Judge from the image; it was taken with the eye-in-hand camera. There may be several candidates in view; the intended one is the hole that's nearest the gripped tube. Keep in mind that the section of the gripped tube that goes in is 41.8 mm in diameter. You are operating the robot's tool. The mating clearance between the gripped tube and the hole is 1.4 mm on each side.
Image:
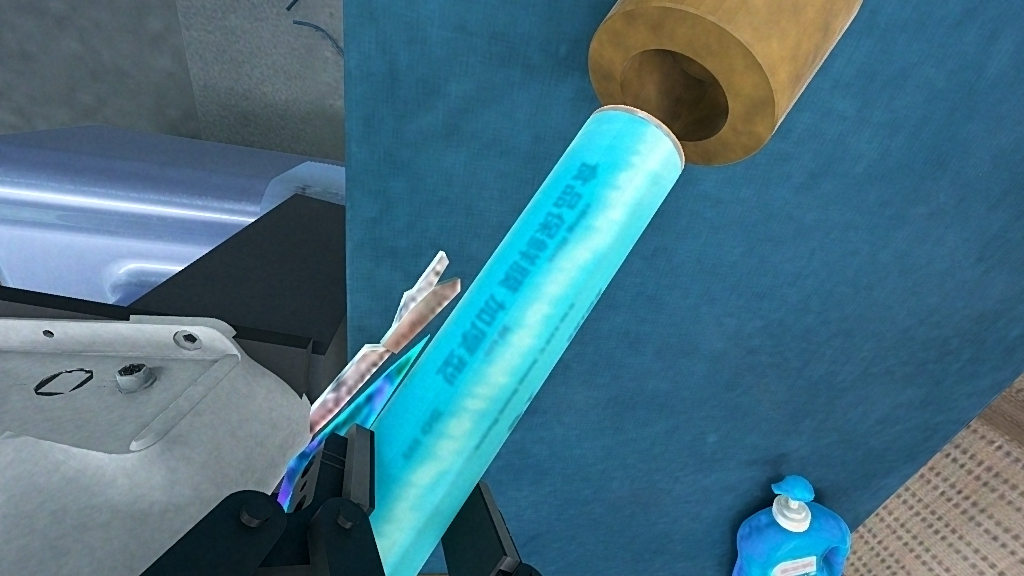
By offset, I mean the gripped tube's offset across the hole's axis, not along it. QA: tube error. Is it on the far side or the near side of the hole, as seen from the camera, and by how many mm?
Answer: Far side, 4 mm
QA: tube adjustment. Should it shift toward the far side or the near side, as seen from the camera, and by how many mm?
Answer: Near side, 4 mm
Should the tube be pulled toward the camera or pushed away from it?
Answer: pulled
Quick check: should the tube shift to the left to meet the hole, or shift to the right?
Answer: It should shift to the right.
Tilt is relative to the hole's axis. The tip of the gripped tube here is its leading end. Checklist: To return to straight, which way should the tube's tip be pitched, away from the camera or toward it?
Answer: The tip should be pitched 4° toward the camera.
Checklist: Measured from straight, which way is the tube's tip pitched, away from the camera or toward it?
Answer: The tip is pitched 4° away from the camera.
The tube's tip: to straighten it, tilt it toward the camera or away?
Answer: Toward, by 4°.
